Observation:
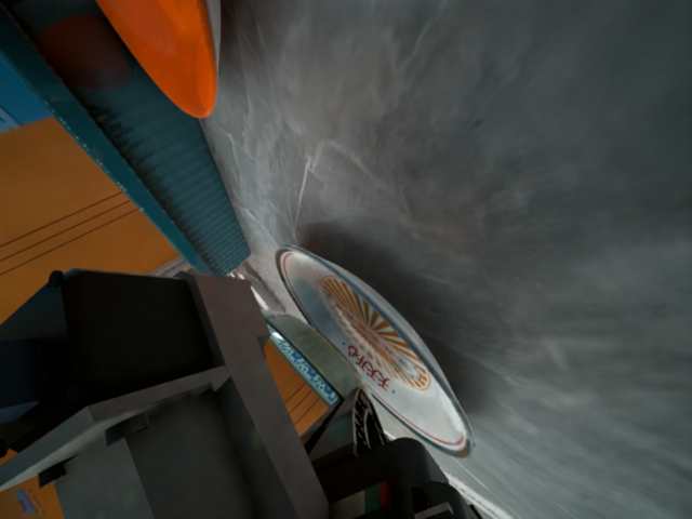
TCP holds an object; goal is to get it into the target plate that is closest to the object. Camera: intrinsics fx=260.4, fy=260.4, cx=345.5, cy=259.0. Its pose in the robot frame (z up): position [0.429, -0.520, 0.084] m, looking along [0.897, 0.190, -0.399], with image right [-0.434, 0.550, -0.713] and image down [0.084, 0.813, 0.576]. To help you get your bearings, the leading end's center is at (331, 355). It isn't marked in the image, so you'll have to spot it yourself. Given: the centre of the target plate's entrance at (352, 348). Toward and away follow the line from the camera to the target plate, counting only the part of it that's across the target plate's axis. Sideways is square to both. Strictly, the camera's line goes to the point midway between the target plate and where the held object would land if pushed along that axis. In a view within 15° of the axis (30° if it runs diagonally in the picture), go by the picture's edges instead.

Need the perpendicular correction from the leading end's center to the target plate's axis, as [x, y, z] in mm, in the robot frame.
[-32.9, -8.0, 0.0]
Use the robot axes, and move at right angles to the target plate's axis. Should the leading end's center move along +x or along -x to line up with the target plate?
-x
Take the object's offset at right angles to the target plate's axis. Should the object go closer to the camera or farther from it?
Closer
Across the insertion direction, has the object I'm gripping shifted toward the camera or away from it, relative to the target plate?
It has shifted away from the camera.
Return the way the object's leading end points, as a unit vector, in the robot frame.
[0.06, -0.03, -1.00]
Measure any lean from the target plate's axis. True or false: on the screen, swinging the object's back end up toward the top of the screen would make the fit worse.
False
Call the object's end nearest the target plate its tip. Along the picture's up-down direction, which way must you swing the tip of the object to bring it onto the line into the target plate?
Downward
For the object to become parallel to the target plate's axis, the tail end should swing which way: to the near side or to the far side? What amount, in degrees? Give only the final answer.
Far side, 2°
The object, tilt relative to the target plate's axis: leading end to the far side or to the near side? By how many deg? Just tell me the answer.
Far side, 2°
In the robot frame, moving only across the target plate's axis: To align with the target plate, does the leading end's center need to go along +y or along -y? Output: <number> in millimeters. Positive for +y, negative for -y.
-8.0
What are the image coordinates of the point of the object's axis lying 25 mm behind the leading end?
(309, 379)
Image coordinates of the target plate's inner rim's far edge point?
(338, 360)
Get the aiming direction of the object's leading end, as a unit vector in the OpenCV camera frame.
[0.67, -0.60, 0.45]
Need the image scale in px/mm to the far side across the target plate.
0.3
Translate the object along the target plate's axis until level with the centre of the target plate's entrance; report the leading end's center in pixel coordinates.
(339, 347)
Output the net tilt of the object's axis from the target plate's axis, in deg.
4°
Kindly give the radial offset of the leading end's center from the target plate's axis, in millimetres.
33.9 mm
